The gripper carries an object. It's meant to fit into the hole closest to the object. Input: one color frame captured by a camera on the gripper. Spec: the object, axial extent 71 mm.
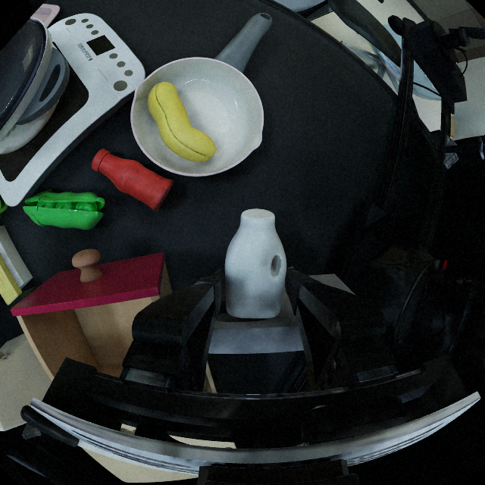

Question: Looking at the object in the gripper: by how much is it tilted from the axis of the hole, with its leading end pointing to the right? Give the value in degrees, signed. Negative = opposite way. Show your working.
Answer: Leading end at [253, 304]
50 mm back along its center line: [256, 245]
If it were straight, that would be at [250, 238]
The difference has a component of 4.7 px to the right
At about 1.54 px/mm, that's 4.7 / 1.54 = 3.1 mm
Its back end leans asin(3.1 / 50) = 4° that way, so its leading end points to the left
Answer: -4

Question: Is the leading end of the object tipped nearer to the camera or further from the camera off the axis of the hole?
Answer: further
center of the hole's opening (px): [241, 310]
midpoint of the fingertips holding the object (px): [254, 272]
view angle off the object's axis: 47 degrees
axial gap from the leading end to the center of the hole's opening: 4.8 mm
